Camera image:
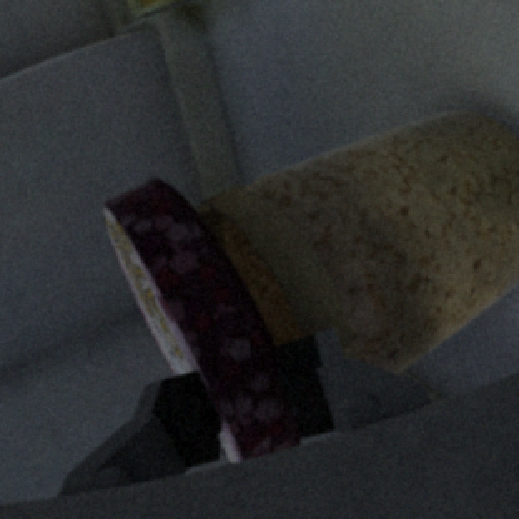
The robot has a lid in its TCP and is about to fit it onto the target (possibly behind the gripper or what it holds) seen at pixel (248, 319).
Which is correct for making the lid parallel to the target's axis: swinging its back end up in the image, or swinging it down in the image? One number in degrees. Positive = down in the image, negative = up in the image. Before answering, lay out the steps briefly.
Leading end at x=215, y=320
10 mm back along its center line: x=189, y=333
If it were straight, that would be at x=189, y=333
The difference has a component of 0.4 px down in the image
At about 2.99 px/mm, that's 0.4 / 2.99 = 0.1 mm
Its back end leans asin(0.1 / 10) = 1° that way, so its leading end points up in the image
Final answer: -1

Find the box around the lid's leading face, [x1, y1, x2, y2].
[147, 176, 304, 451]

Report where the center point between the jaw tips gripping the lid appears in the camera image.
x=247, y=376

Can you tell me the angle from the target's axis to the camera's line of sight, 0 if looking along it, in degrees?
75

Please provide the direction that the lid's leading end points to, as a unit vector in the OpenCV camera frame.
[0.86, -0.45, 0.26]

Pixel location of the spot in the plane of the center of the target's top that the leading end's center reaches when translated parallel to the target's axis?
x=251, y=302

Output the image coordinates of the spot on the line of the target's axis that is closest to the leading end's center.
x=216, y=336
